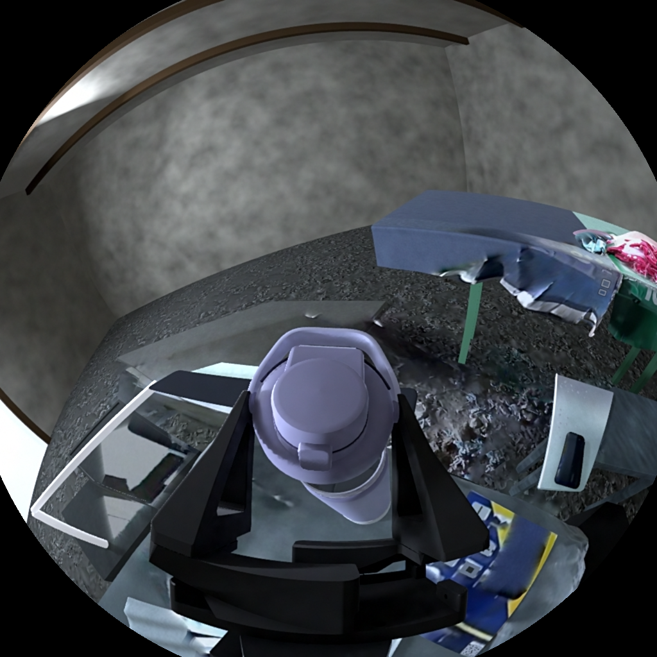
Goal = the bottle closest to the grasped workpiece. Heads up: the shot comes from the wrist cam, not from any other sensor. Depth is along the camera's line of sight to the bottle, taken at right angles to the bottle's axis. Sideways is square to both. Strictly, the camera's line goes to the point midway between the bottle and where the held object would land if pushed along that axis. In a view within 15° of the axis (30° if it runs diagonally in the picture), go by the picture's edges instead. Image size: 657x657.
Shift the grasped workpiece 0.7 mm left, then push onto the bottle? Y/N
No. Swing the grasped workpiece's back end 12° left and 5° farther from the camera, pivoting on its leading end. Then make that move, and slide it straight on.
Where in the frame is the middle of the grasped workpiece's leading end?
[323, 422]
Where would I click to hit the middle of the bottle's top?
[336, 449]
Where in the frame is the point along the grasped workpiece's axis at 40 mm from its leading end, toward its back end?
[322, 375]
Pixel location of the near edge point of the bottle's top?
[358, 490]
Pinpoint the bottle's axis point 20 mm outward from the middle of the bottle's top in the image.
[330, 437]
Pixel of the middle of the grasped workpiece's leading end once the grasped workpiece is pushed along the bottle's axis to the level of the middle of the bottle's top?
[337, 449]
